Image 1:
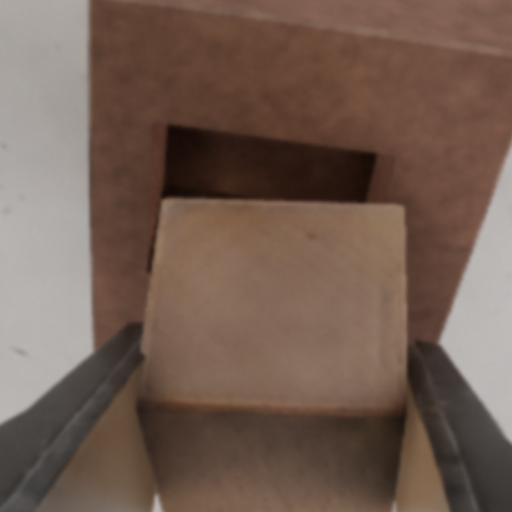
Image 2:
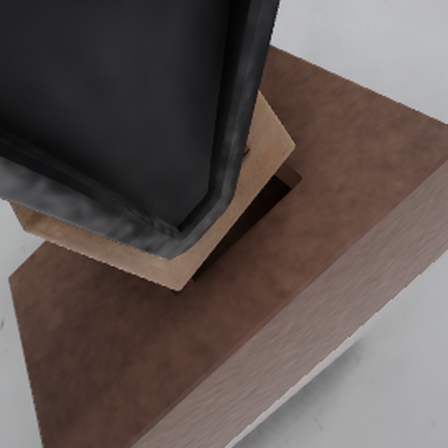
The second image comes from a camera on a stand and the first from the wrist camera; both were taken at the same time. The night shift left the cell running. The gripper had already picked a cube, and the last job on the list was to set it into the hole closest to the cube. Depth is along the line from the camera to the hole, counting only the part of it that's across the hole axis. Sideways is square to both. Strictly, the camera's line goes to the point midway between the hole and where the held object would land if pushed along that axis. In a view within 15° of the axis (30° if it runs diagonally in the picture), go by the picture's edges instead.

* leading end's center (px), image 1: [284, 269]
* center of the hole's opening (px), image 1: [262, 218]
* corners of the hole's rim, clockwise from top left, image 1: [152, 122], [397, 156], [358, 302], [145, 273]
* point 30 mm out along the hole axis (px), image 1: [240, 401]
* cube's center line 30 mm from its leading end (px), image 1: [272, 471]
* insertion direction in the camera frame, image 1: [0.04, -0.77, 0.64]
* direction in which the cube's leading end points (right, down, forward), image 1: [0.02, -0.80, 0.60]
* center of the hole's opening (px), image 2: [195, 190]
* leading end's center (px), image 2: [184, 177]
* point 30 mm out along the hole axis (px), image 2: [99, 100]
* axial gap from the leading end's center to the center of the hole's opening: 9 mm
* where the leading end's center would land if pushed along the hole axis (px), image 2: [206, 198]
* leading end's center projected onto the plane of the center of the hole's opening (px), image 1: [289, 220]
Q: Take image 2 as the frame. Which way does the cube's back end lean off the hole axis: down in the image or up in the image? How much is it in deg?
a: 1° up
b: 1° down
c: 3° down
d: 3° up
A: c
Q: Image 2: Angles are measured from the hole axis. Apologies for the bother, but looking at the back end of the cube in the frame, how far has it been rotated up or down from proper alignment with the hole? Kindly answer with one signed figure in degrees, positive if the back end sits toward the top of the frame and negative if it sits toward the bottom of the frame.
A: -3°
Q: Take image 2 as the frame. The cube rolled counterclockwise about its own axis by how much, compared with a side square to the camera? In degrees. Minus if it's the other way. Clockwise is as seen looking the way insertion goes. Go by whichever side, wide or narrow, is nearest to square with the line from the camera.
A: 0
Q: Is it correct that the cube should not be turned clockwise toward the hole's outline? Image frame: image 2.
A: No
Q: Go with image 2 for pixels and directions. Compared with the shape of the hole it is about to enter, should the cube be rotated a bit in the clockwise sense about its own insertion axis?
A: Yes
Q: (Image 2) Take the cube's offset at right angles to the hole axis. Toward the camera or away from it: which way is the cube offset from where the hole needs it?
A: Toward
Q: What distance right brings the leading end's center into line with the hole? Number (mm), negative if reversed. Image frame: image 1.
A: -4
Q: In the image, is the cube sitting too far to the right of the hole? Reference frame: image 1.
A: Yes
